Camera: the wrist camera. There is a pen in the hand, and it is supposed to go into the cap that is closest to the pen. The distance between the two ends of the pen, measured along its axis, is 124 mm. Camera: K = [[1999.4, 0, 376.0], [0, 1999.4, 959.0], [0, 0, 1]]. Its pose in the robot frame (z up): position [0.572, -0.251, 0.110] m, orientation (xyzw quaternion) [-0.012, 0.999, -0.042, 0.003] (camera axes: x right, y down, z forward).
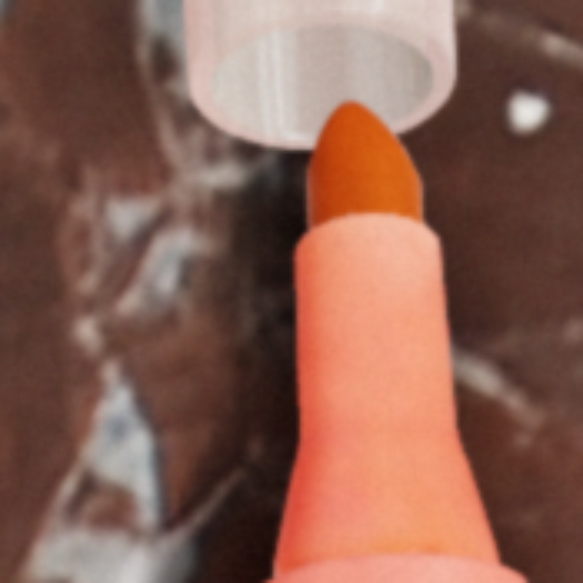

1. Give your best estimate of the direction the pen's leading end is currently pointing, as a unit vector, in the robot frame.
[0.08, -1.00, -0.05]
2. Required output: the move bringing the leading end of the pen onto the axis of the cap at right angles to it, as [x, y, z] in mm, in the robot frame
[1.9, 0.2, -0.2]
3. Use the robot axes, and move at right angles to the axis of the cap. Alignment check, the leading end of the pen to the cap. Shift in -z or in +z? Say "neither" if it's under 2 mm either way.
neither
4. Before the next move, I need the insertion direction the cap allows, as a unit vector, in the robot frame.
[0.08, -1.00, 0.00]
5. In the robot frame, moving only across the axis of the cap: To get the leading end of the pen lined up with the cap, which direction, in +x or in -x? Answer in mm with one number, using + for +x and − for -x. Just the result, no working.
+1.9
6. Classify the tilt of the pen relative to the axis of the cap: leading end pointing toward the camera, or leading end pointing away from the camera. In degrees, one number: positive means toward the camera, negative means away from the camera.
-3
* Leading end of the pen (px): (360, 124)
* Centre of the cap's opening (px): (322, 85)
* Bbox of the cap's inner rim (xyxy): [216, 28, 426, 138]
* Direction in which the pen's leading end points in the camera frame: [-0.06, -0.99, 0.13]
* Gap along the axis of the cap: 2.4 mm
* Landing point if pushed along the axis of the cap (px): (357, 81)
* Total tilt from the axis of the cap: 3 deg
